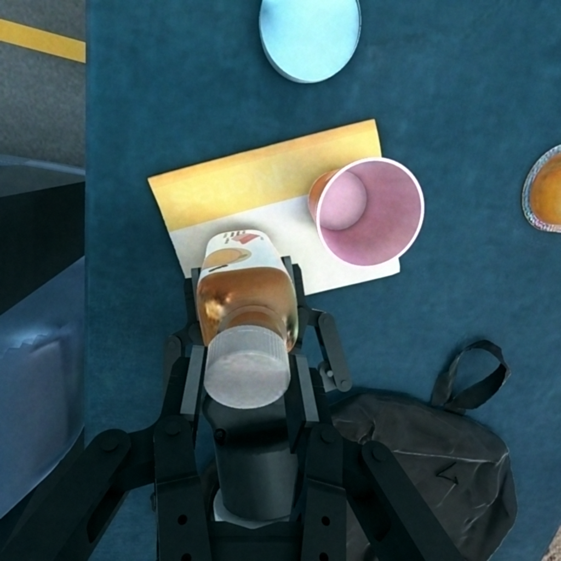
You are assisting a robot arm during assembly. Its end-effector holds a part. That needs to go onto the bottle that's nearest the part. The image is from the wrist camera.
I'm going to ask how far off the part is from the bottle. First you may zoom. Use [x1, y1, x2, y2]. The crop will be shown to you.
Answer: [160, 260, 320, 420]
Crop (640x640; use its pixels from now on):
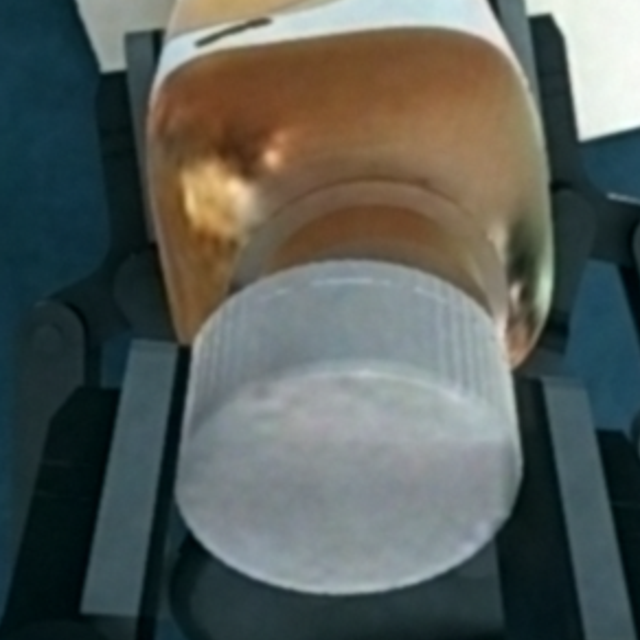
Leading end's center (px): (349, 378)
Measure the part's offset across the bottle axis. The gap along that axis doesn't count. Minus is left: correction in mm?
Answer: 3.2 mm
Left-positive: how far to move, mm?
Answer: -3.2 mm
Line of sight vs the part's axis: 47 deg
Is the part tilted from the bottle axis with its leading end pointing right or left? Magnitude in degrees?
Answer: Right, 5 deg
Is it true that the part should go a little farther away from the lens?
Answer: Yes
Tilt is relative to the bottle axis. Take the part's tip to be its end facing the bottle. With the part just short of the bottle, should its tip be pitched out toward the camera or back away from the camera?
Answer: Back away from the camera
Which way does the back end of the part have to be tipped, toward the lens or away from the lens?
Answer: Toward the lens
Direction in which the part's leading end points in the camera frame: [-0.07, -0.57, 0.82]
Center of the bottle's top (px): (372, 351)
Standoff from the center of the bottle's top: 10.1 mm
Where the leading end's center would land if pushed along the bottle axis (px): (345, 337)
